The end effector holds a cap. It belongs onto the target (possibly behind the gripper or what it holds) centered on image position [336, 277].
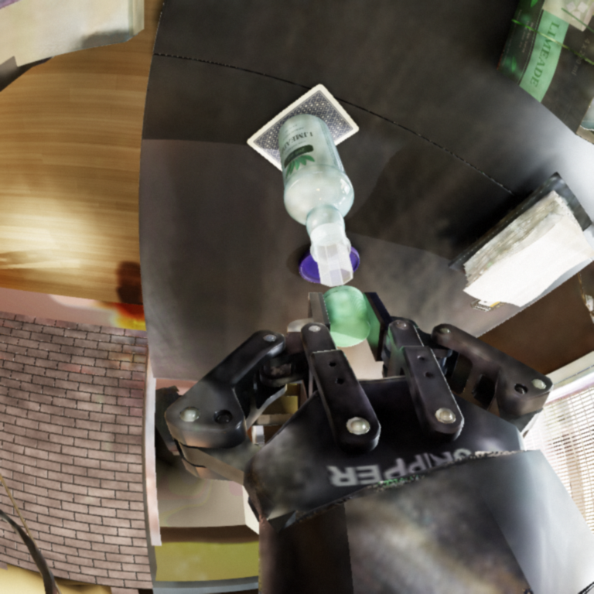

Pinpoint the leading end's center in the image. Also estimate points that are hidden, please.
[341, 302]

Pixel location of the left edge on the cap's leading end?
[320, 306]

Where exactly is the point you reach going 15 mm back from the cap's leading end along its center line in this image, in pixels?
[345, 321]

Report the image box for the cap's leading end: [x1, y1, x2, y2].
[319, 285, 363, 317]

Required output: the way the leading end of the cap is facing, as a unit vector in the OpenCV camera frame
[-0.03, -0.68, 0.73]

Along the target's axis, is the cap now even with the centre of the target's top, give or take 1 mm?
No

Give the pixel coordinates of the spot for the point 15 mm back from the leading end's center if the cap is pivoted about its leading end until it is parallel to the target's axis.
[346, 326]

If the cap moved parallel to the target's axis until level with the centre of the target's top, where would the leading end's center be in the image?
[337, 279]

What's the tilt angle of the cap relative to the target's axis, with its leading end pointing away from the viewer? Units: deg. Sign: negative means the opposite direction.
18

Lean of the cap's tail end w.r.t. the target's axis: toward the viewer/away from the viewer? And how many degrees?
18 degrees toward

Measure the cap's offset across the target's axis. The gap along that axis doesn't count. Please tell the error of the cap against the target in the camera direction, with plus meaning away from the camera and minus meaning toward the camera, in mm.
+2 mm

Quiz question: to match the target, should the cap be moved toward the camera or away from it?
Toward it
